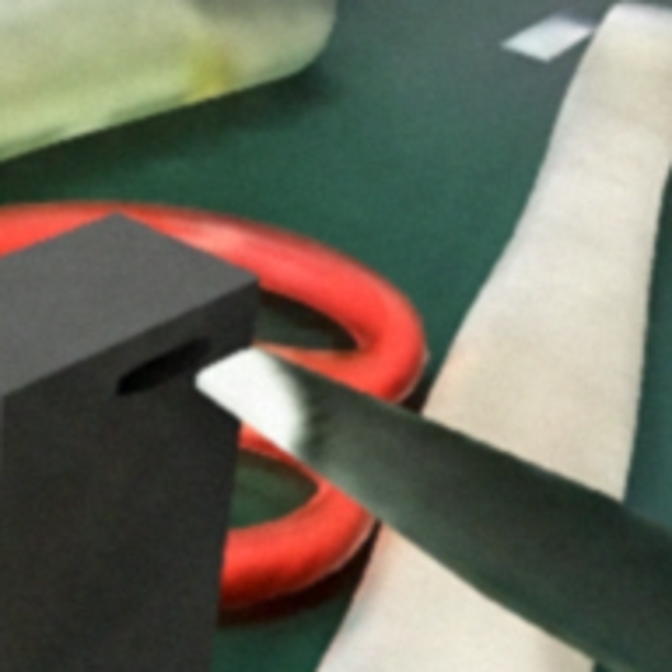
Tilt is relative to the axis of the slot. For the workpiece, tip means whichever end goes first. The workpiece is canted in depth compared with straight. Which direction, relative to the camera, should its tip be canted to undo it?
Away from the camera
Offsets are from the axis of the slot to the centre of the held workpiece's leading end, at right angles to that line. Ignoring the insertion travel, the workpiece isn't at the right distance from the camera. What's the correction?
Bring it closer to the camera.
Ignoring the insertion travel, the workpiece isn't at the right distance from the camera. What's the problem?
It's too far from the camera.
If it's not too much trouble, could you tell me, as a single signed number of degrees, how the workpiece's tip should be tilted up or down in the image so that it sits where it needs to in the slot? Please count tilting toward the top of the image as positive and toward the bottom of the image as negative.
-3°
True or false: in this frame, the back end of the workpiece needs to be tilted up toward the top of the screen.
True
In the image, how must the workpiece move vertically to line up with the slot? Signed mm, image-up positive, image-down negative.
-2.5 mm
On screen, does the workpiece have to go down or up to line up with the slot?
Down
